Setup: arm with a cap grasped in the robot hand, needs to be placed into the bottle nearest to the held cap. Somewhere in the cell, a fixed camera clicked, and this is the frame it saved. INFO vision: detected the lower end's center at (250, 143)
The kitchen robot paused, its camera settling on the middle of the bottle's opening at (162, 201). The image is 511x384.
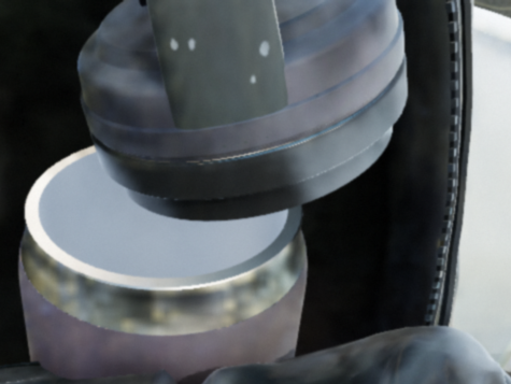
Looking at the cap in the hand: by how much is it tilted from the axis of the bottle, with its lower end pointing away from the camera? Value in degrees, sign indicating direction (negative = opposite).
-1
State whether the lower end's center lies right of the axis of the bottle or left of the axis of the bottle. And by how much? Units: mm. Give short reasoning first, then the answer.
Lower end at (250, 143), bottle at (162, 201)
Gap along the axis ≈ 20.8 mm
Pushed straight in, it lands at (244, 211)
Its miss has a component of 82.7 px right
Scale that way ≈ 3.6 px/mm
Offset = 82.7 / 3.6 = 23.0 mm
Answer: Right, 23.0 mm
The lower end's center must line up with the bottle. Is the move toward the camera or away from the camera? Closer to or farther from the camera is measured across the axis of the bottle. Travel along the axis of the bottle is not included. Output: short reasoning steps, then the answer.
Lower end at (250, 143), bottle at (162, 201)
Gap along the axis ≈ 20.8 mm
Pushed straight in, it lands at (244, 211)
Its miss has a component of 6.9 px toward the camera
Scale that way ≈ 1.98 px/mm
Offset = 6.9 / 1.98 = 3.5 mm
Answer: Away
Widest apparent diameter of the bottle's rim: 250 px
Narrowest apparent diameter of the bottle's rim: 137 px
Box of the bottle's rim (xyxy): [38, 141, 287, 279]
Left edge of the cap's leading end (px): (121, 169)
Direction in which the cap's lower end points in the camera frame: [0.27, 0.76, 0.59]
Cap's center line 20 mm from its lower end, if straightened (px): (257, 69)
